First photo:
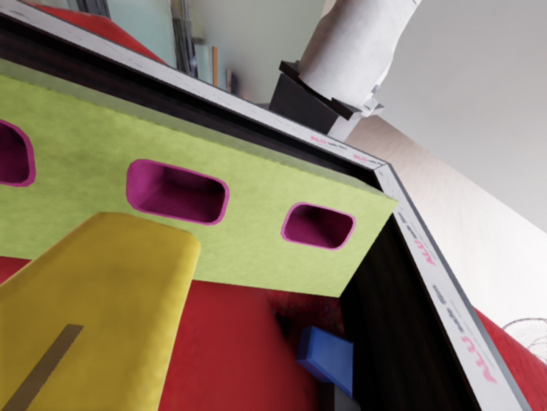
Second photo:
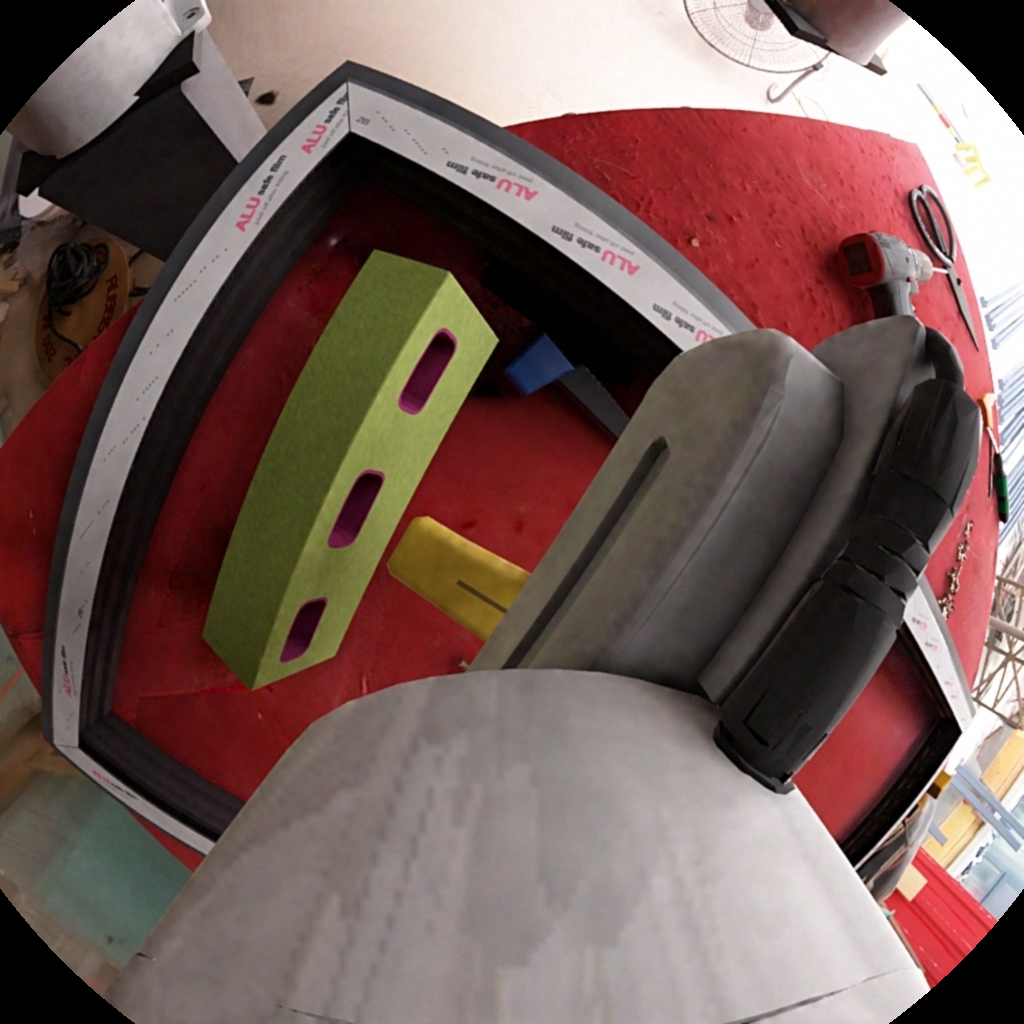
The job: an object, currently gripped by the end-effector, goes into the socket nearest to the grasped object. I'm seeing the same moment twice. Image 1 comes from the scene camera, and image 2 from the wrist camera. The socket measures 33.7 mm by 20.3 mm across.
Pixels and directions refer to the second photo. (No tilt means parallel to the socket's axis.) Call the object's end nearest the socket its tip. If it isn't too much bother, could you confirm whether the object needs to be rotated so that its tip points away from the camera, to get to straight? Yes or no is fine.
Yes

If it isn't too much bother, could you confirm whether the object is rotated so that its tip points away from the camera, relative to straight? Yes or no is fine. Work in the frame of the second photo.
No

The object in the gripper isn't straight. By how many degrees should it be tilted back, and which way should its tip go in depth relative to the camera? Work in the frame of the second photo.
11.8°, tip away from the camera

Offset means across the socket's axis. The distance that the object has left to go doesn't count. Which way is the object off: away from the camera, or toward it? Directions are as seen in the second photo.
away

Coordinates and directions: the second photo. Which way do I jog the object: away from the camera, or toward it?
toward

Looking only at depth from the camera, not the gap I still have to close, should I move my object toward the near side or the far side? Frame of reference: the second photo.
Toward the near side.
